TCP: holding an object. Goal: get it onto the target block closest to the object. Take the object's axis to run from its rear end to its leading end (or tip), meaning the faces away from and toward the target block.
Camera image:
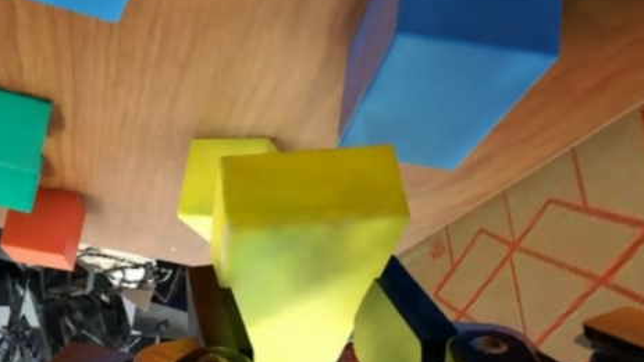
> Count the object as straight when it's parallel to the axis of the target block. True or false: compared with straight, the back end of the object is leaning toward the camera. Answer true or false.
true

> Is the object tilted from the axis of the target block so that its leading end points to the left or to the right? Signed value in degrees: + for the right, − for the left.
-16.5

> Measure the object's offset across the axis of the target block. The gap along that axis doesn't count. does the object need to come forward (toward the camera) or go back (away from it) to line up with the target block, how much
forward, 5 mm

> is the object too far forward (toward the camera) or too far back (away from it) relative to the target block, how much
too far back, 5 mm
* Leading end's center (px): (275, 265)
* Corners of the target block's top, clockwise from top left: (394, 33), (564, 58), (454, 172), (332, 153)
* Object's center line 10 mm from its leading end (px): (282, 309)
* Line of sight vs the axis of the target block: 65.2°
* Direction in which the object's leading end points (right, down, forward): [-0.06, -0.87, 0.49]
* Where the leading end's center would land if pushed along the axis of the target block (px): (298, 112)
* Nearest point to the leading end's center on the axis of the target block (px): (411, 277)
